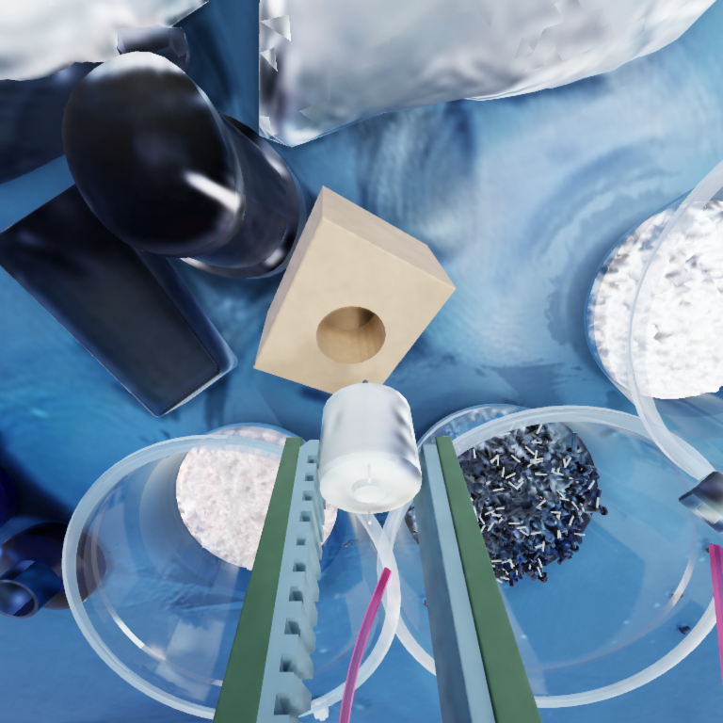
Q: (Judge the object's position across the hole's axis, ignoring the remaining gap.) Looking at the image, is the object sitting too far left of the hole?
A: No
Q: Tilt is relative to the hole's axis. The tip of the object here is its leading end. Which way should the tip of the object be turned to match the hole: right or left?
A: Left
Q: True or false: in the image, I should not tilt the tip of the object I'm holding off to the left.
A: False
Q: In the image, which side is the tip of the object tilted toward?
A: Right
